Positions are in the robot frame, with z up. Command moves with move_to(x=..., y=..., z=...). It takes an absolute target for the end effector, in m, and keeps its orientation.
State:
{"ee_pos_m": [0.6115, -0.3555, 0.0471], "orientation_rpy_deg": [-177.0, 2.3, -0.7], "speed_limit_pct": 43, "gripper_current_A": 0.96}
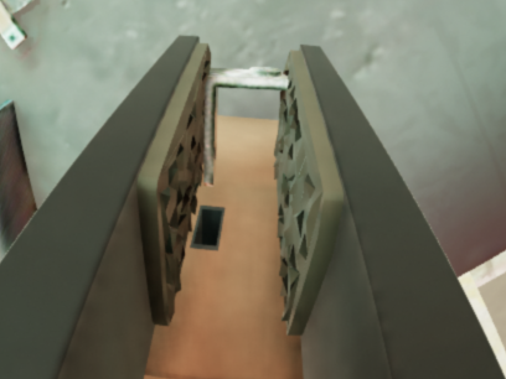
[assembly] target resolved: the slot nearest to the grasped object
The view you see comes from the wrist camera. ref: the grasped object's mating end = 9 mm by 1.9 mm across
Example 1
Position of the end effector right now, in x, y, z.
[0.6115, -0.3555, 0.0471]

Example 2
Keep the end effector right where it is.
move_to(x=0.6115, y=-0.3555, z=0.0471)
